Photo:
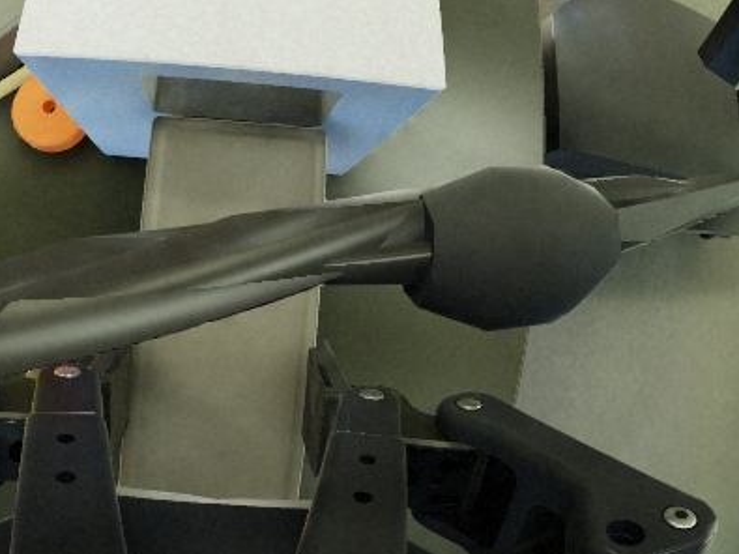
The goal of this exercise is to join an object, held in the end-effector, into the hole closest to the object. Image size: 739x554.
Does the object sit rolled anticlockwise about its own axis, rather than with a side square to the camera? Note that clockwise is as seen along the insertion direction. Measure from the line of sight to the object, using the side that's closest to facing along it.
No

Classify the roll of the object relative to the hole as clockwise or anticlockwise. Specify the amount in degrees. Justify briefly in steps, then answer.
Across its leading end, its midline runs from (157, 127) to (316, 141)
Matched to the hole, that would run from (158, 128) to (316, 140)
So it's rolled about 1° clockwise
=> Clockwise, 1 degree

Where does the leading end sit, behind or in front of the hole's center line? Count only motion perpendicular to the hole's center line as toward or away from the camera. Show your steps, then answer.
Leading end at (237, 134), hole at (239, 102)
Gap along the axis ≈ 4.4 mm
Pushed straight in, it lands at (238, 119)
Its miss has a component of 16.8 px away from the viewer
Scale that way ≈ 1.12 px/mm
Offset = 16.8 / 1.12 = 15.0 mm
=> Behind

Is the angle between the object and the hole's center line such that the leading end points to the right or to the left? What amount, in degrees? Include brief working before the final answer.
Leading end at (237, 134)
50 mm back along its center line: (223, 313)
If it were straight, that would be at (221, 313)
The difference has a component of 1.9 px to the right
At about 3.71 px/mm, that's 1.9 / 3.71 = 0.5 mm
Its back end leans asin(0.5 / 50) = 1° that way, so its leading end points to the left
=> Left, 1 degree

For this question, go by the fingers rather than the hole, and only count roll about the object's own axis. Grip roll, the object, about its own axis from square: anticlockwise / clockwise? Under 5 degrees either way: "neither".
neither
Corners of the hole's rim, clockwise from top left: (138, 74), (344, 92), (320, 127), (153, 112)
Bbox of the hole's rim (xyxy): [138, 74, 344, 127]
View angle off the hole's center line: 71 degrees
